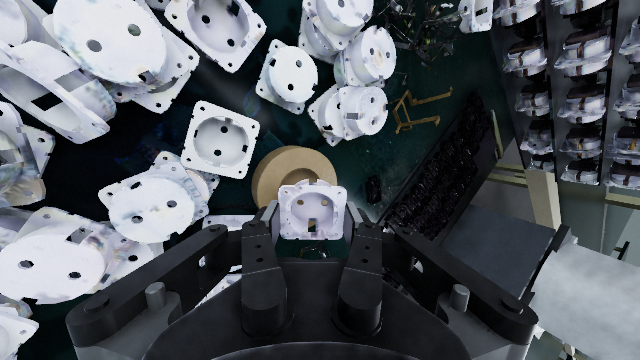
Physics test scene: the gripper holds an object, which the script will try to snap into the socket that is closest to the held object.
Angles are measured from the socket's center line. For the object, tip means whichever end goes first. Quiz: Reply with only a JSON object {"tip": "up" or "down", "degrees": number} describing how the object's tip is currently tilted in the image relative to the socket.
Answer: {"tip": "up", "degrees": 10}
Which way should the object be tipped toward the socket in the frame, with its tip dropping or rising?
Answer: dropping
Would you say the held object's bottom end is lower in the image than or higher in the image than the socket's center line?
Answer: Lower
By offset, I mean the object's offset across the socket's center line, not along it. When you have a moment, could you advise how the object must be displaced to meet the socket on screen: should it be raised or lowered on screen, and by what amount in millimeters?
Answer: Raised, 2.2 mm
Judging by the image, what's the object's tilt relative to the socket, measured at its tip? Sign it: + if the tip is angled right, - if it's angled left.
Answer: 26°
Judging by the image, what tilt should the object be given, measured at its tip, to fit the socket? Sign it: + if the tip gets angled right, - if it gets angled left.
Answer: -26°
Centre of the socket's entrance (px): [301, 191]
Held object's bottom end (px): [312, 201]
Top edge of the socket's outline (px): [300, 167]
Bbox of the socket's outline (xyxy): [278, 168, 321, 213]
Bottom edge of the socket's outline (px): [301, 213]
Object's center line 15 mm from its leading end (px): [312, 212]
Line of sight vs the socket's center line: 28°
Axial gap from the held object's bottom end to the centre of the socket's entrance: 23.7 mm
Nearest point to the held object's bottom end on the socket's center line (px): [312, 199]
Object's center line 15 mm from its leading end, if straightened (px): [321, 208]
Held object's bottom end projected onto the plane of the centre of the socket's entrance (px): [300, 193]
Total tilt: 28°
